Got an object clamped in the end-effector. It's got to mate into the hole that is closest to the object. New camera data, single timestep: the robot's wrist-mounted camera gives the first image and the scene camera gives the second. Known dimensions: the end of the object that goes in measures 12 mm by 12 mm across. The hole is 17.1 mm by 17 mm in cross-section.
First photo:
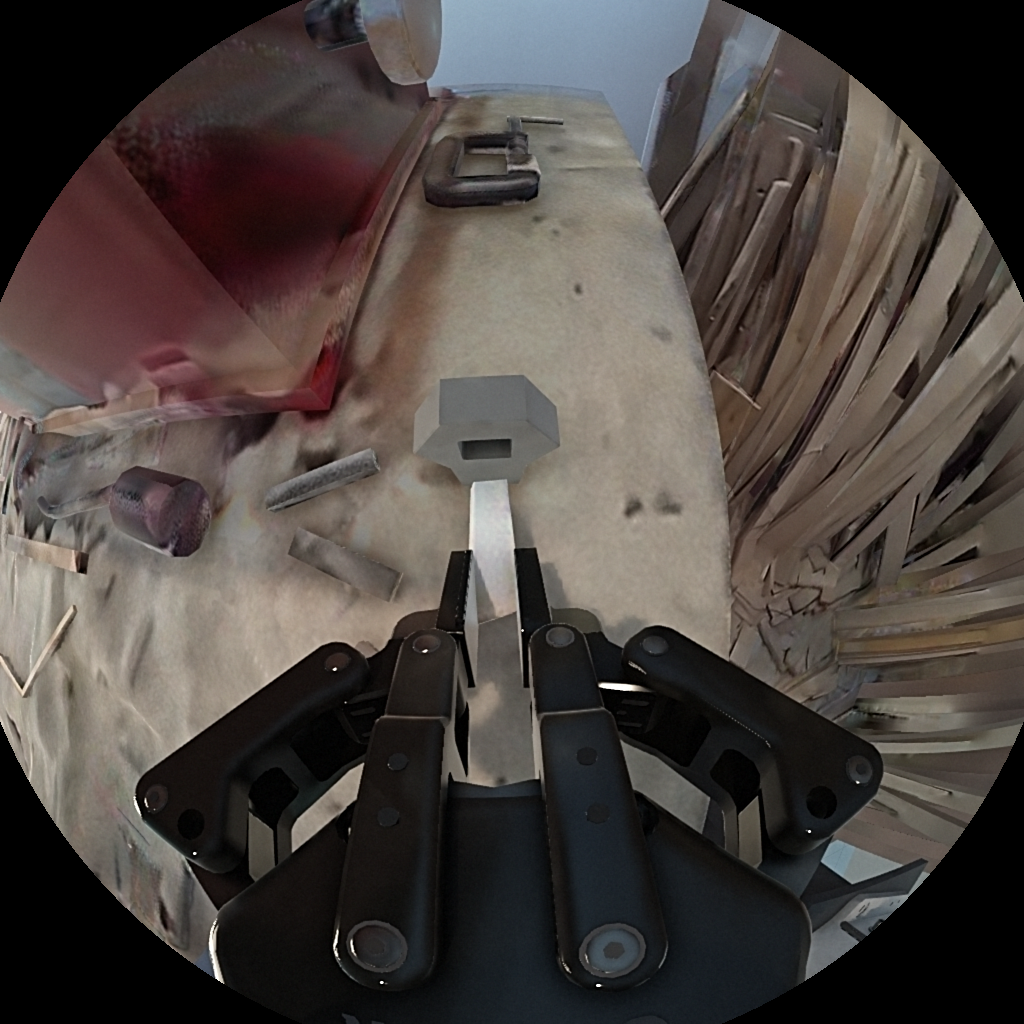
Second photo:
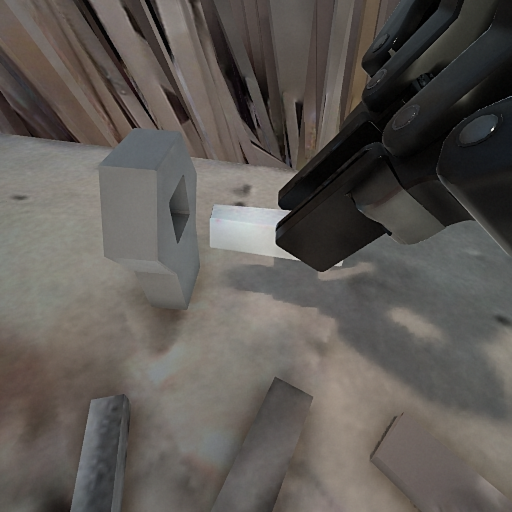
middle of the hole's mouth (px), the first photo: (486, 449)
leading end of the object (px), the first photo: (488, 483)
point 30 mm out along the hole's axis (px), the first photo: (489, 543)
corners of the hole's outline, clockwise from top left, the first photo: (456, 441), (513, 438), (512, 457), (462, 460)
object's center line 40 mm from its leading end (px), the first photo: (494, 606)
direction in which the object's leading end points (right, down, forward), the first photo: [-0.06, -0.98, 0.17]
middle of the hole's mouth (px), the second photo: (180, 209)
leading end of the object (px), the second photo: (210, 225)
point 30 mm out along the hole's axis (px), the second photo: (271, 217)
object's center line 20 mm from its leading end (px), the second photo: (268, 231)
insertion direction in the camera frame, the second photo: [-1.00, -0.09, 0.03]
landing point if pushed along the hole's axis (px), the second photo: (183, 222)
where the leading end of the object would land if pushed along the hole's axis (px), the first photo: (487, 456)
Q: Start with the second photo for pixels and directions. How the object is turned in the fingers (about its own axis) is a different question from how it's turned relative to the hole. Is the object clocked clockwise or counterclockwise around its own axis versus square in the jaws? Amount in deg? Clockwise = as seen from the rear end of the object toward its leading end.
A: clockwise, 11°
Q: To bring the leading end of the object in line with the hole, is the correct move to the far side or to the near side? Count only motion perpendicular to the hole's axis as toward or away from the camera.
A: near side
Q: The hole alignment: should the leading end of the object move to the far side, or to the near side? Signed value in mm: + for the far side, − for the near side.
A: -4
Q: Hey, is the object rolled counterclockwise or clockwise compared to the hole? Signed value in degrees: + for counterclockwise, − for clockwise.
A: -10
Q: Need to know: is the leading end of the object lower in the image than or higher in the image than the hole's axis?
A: lower
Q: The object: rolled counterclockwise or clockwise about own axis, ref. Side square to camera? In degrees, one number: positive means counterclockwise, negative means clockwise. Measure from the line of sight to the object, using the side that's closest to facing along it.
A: +30
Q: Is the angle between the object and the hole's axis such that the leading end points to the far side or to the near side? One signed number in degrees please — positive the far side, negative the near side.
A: -2
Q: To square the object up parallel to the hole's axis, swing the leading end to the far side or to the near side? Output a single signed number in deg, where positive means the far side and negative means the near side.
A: +2
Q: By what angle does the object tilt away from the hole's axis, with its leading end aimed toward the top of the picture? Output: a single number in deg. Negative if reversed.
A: +1
